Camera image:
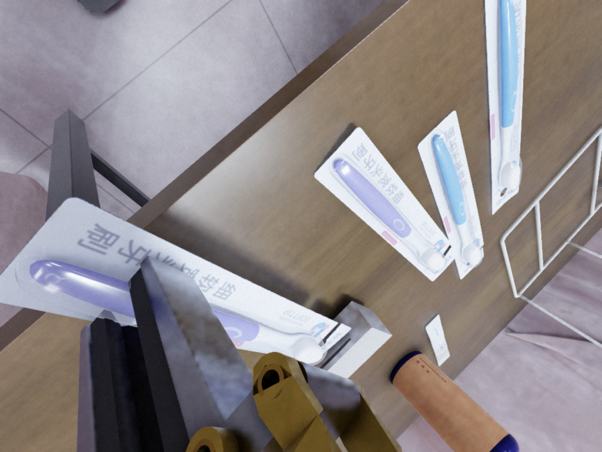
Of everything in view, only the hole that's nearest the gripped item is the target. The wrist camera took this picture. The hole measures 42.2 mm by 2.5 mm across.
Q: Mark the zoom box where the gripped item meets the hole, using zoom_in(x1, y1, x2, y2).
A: zoom_in(170, 232, 390, 452)
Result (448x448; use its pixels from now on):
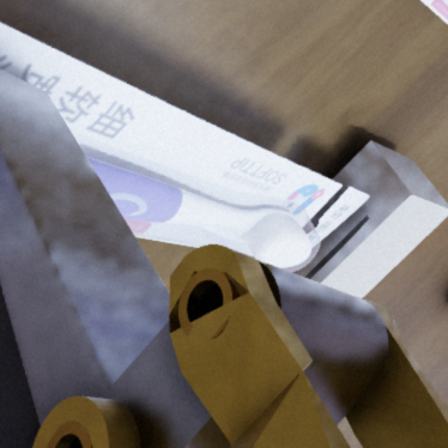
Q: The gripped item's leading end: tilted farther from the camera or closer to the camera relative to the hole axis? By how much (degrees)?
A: 9.3° farther
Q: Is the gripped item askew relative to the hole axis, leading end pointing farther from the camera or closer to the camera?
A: Farther
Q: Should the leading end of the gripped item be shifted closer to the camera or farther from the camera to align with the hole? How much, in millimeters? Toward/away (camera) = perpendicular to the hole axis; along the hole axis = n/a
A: 1 mm farther
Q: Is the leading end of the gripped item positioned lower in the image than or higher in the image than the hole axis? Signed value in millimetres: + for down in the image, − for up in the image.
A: -9
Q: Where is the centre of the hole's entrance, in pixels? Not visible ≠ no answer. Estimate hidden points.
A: [332, 252]
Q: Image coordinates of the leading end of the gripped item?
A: [333, 229]
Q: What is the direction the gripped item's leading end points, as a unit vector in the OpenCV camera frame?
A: [0.48, 0.40, 0.78]
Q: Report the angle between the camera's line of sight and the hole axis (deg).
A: 33.8
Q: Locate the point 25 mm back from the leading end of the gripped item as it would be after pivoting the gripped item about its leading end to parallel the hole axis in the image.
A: [297, 219]
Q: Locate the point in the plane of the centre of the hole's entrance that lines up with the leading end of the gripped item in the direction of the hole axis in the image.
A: [338, 230]
